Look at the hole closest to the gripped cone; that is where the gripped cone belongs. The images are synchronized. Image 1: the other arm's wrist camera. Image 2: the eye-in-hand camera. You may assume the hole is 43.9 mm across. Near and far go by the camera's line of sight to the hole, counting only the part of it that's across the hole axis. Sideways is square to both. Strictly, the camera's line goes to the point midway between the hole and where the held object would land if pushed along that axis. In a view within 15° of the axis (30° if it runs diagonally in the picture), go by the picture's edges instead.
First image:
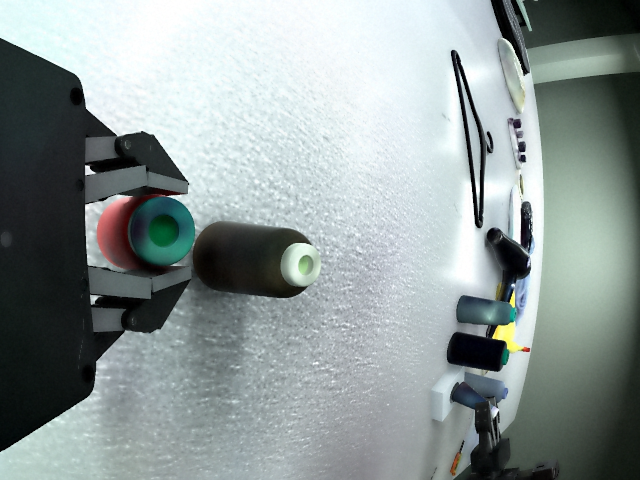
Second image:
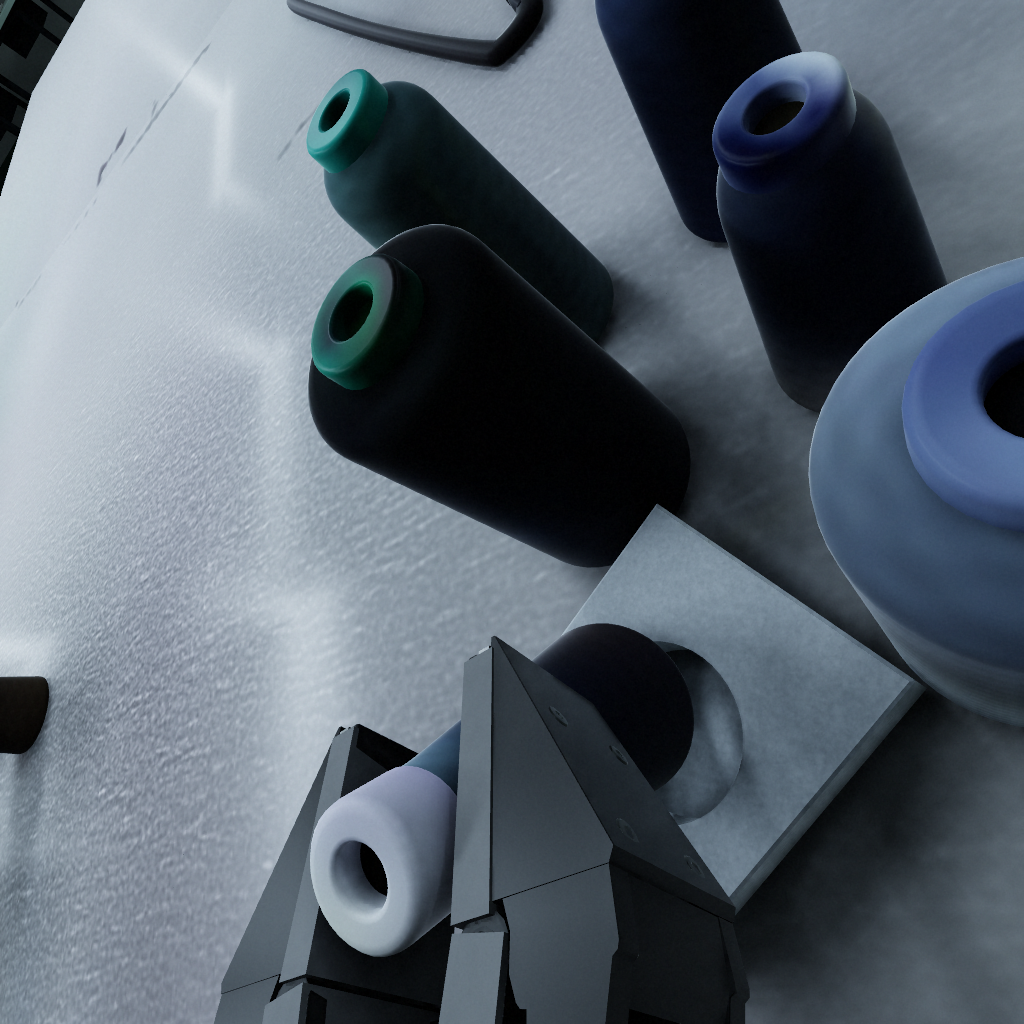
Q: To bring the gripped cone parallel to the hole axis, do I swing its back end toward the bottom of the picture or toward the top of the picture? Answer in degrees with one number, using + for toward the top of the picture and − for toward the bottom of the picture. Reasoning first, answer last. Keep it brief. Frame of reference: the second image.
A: Leading end at [611, 706]
50 mm back along its center line: [515, 772]
If it were straight, that would be at [489, 695]
The difference has a component of 74.9 px toward the bottom of the picture
At about 5.58 px/mm, that's 74.9 / 5.58 = 13.4 mm
Its back end leans asin(13.4 / 50) = 16° that way, so its leading end points toward the top of the picture
Answer: 16

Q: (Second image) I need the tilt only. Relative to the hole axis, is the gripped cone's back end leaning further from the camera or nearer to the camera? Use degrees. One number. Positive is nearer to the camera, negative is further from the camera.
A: 7

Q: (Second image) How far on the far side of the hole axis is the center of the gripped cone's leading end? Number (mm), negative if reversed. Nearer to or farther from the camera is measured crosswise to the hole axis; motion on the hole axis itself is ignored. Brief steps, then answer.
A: The second image: leading end at [611, 706], hole at [654, 729]
The first image: leading end at [457, 390], hole at [454, 392]
Let g be the gap along the axis, d the offset away from the second image's camera, and s the offset downward in the second image
s ≈ -4.8 mm
In the second image it looks 10.6 mm out along the axis: 0.41 g + 0.91 d + 0.03 s = 10.6
In the first image it looks 4.2 mm out along the axis: 0.95 g - 0.31 d - 0.04 s = 4.2
Solving: g = 7.0 mm, d = 8.6 mm
Answer: 8.6
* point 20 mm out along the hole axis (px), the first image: [463, 395]
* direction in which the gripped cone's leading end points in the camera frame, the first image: [-0.60, -0.29, 0.74]
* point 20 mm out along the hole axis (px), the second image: [618, 727]
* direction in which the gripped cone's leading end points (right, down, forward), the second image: [0.50, 0.03, 0.87]
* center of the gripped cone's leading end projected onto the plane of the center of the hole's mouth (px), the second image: [624, 707]
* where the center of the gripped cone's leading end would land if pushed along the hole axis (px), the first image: [454, 389]

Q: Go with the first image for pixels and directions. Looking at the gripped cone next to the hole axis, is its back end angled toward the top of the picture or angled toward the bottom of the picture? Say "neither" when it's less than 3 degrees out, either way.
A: down

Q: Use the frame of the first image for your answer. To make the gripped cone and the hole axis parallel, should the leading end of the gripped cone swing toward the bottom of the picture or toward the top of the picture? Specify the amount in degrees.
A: down, 16 degrees
